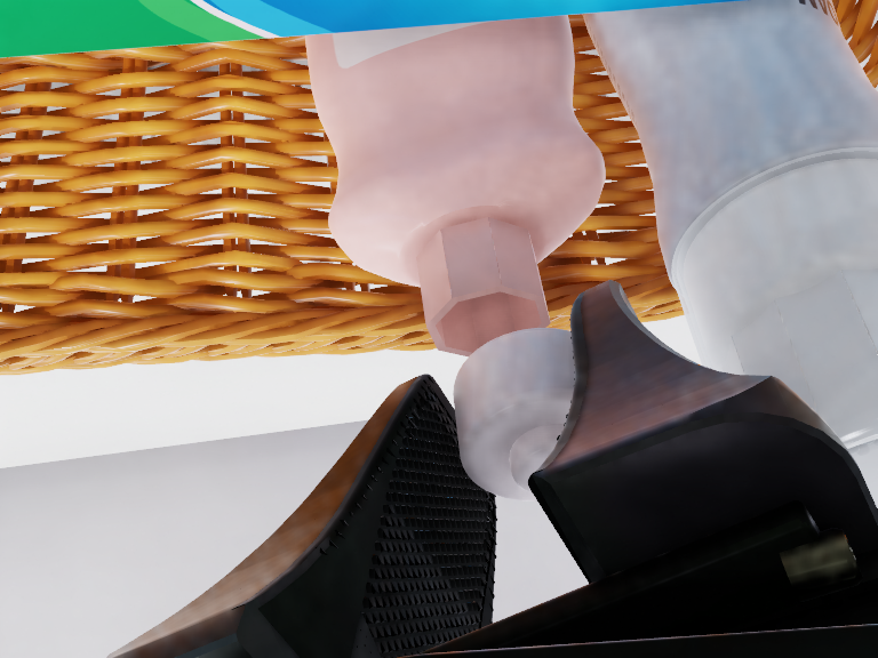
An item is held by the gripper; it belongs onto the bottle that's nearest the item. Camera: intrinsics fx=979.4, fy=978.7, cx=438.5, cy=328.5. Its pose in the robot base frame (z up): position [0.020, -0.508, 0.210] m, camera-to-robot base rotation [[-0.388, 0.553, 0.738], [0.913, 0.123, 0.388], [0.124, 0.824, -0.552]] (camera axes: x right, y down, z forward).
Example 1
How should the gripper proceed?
Tilt the item's back end 13° to the far side, pivoting on its leading end. Shift the item 5.0 mm left and 6.1 mm to the near side. Then push it straight on.

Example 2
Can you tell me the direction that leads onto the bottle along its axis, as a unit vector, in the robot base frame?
[0.00, 0.00, -1.00]

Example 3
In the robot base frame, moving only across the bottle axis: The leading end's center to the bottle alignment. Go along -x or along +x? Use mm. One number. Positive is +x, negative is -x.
-2.5

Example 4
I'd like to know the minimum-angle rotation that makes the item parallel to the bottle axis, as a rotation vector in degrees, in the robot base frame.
[-8, 10, 0]

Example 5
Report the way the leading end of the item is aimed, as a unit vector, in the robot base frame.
[0.18, 0.13, -0.97]

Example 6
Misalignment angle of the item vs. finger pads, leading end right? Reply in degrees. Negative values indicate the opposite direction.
-1

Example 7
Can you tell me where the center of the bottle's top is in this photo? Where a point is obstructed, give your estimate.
[488, 324]

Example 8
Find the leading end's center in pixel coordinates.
[532, 381]

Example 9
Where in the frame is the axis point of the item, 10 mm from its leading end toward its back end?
[541, 429]

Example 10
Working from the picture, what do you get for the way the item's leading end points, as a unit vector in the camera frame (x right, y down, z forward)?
[-0.07, -0.69, 0.72]

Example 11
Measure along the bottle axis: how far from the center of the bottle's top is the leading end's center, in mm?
8.3 mm

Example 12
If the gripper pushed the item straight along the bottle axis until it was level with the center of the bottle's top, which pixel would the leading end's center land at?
[523, 338]
